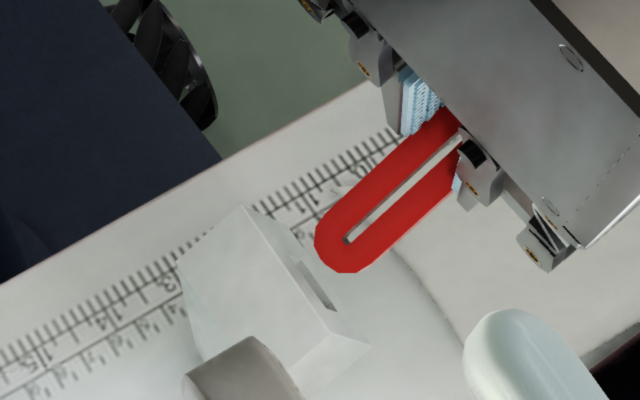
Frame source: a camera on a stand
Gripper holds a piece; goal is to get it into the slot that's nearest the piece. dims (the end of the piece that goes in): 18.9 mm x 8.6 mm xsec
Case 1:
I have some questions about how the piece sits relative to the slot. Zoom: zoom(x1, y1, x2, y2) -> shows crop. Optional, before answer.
zoom(210, 60, 510, 360)
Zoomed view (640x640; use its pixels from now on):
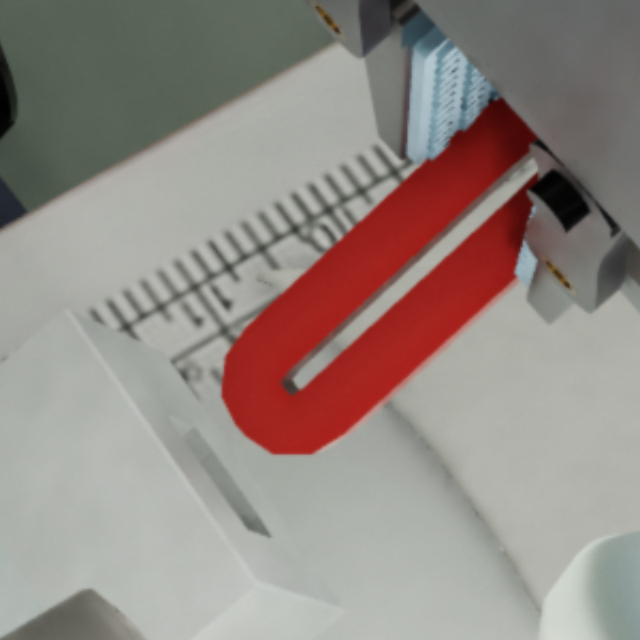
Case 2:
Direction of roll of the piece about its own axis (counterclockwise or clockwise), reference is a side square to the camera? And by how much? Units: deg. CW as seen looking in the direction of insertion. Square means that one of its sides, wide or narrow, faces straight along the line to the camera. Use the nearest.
clockwise, 6°
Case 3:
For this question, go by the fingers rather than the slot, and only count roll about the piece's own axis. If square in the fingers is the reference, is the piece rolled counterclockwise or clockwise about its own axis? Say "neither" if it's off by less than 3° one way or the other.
neither
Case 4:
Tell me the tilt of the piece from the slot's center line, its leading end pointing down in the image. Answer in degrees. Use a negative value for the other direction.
2
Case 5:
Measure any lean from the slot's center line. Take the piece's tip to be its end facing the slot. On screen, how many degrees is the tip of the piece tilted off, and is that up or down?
2°, down
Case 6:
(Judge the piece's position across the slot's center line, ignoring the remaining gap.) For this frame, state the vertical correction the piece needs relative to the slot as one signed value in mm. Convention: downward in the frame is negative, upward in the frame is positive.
-3 mm
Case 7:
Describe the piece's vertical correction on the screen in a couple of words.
Move it down
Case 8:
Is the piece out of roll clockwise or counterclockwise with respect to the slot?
counterclockwise
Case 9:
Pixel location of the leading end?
(246, 428)
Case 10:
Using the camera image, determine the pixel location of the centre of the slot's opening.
(220, 477)
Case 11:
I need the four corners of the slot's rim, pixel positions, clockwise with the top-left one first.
(166, 414), (196, 426), (275, 539), (246, 529)
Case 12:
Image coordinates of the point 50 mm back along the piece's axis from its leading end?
(529, 170)
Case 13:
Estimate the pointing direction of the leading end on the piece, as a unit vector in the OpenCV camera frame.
[-0.72, 0.67, 0.18]
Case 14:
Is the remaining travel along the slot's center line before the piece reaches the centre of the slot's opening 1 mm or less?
no
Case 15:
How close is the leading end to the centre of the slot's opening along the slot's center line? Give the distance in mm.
8 mm
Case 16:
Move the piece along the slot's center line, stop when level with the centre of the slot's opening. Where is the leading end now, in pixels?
(203, 465)
